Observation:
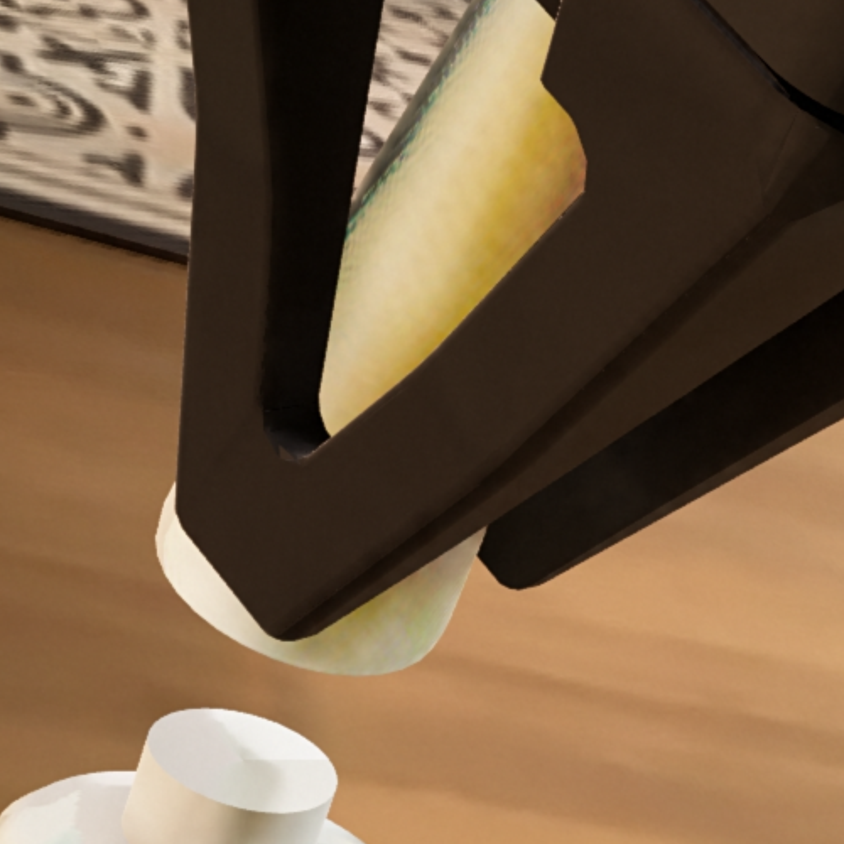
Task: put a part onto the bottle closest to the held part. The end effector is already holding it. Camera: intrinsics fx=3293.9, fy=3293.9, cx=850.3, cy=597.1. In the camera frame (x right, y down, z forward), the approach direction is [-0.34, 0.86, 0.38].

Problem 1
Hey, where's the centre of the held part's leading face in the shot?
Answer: (299, 580)
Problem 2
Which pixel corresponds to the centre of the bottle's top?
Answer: (243, 759)
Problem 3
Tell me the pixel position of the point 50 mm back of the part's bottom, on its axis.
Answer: (542, 53)
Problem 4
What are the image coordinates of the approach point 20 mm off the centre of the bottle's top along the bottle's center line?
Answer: (313, 546)
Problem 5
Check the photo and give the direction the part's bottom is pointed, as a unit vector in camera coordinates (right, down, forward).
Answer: [-0.43, 0.75, 0.50]
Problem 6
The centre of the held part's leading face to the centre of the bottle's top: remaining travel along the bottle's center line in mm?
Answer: 16 mm
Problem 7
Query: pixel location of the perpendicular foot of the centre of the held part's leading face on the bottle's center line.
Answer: (300, 585)
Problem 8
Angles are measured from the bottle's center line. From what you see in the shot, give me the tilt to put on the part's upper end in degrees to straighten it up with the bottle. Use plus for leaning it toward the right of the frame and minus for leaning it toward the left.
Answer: -5°
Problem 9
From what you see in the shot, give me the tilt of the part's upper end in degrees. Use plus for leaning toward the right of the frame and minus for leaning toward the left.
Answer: 5°
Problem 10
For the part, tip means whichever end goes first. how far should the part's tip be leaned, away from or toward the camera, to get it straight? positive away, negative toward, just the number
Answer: -9°
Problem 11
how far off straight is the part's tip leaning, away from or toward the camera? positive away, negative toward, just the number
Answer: +9°
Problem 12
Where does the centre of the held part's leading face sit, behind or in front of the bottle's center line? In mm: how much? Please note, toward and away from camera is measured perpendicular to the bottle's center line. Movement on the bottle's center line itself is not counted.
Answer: Behind, 1 mm
